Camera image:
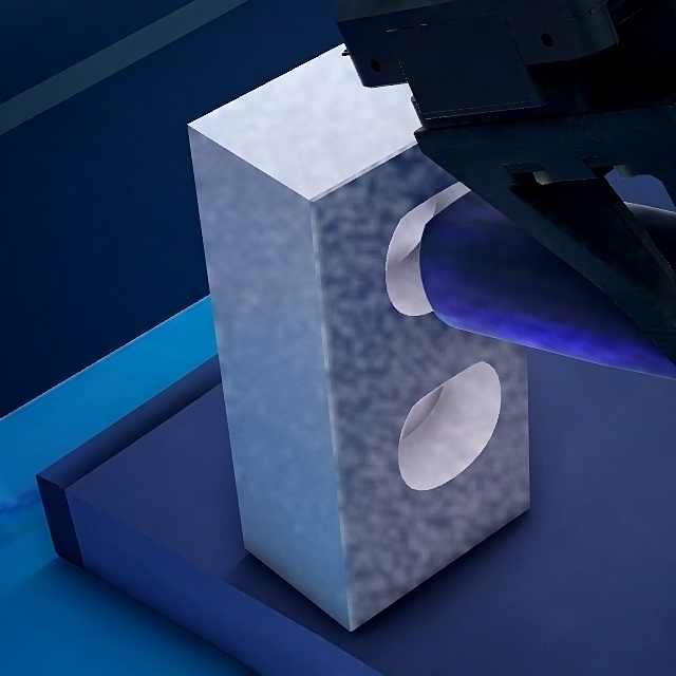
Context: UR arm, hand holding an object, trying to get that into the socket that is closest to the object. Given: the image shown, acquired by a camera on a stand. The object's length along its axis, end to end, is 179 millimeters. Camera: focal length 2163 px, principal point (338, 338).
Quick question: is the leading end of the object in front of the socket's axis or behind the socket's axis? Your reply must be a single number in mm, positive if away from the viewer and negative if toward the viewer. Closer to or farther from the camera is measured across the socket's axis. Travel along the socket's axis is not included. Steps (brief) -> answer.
Leading end at (470, 252), socket at (441, 245)
Gap along the axis ≈ 6.2 mm
Pushed straight in, it lands at (451, 241)
Its miss has a component of 6.3 px away from the viewer
Scale that way ≈ 2.68 px/mm
Offset = 6.3 / 2.68 = 2.4 mm
Answer: +2.4
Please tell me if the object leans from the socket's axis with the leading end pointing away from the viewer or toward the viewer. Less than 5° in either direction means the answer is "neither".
away
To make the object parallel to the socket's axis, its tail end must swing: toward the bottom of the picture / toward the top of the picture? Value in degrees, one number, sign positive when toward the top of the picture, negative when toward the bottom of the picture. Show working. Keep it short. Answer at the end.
Leading end at (470, 252)
20 mm back along its center line: (536, 266)
If it were straight, that would be at (534, 291)
The difference has a component of 21.8 px toward the top of the picture
At about 4.65 px/mm, that's 21.8 / 4.65 = 4.7 mm
Its tail end leans asin(4.7 / 20) = 14° that way, so its leading end points toward the bottom of the picture
Answer: -14
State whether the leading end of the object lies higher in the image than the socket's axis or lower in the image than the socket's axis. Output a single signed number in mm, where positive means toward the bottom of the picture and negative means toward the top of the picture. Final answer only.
-2.0
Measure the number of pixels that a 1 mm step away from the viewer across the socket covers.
2.7
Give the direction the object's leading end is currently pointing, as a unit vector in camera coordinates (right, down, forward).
[-0.66, -0.18, 0.73]
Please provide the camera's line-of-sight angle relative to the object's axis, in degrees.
46
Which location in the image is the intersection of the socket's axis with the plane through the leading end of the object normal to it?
(460, 257)
